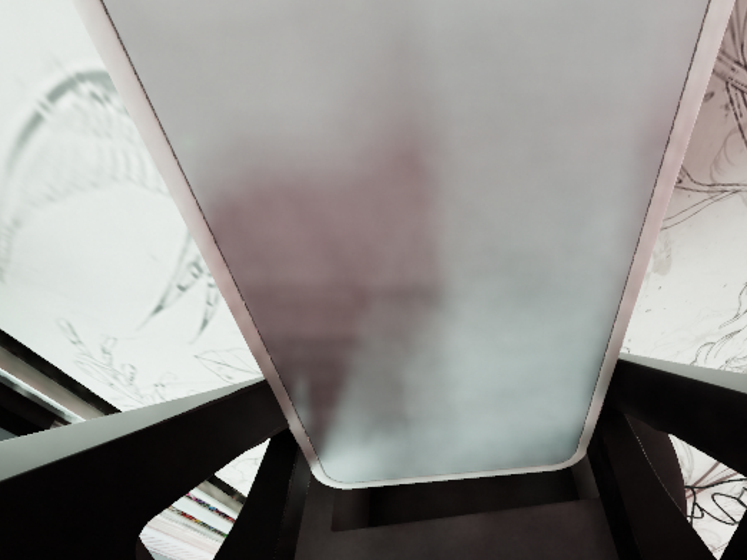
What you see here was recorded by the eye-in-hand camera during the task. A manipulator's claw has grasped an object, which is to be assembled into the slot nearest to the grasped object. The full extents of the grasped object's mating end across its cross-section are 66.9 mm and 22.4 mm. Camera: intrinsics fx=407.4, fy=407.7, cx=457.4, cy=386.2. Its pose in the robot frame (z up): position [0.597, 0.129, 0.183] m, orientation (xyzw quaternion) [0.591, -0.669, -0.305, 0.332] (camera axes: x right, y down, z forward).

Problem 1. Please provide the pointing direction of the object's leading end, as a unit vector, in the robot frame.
[-0.99, 0.06, 0.14]
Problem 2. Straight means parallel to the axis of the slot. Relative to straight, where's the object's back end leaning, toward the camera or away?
It's leaning away from the camera.
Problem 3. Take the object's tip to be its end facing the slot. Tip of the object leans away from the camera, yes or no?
No
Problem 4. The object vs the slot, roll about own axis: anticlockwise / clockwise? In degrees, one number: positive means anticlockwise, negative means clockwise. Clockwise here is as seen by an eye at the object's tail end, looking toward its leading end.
1
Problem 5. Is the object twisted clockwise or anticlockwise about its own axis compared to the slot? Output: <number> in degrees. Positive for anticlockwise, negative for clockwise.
1
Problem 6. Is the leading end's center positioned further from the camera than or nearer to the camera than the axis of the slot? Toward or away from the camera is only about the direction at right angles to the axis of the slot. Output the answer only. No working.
Further
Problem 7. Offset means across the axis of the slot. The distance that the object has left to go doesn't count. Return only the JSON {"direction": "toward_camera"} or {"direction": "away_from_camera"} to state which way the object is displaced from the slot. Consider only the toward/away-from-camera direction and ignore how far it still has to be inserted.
{"direction": "away_from_camera"}
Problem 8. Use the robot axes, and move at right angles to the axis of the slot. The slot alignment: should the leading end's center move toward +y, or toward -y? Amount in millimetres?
-y, 0.6 mm
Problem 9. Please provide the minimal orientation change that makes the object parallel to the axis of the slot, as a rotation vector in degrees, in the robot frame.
[1, -8, 8]
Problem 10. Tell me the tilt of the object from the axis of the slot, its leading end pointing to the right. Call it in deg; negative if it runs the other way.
-9
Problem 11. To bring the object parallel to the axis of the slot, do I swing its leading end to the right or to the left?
Right
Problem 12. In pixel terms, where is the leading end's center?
(450, 446)
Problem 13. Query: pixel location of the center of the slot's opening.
(457, 467)
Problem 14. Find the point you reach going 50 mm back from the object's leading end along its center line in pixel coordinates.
(438, 285)
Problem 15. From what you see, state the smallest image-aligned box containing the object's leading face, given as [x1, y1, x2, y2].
[334, 407, 570, 491]
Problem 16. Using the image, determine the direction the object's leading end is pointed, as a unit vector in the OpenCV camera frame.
[0.03, 0.70, 0.71]
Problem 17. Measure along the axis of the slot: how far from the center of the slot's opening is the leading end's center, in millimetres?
7.7 mm
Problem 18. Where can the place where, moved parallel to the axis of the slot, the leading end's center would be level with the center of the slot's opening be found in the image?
(454, 458)
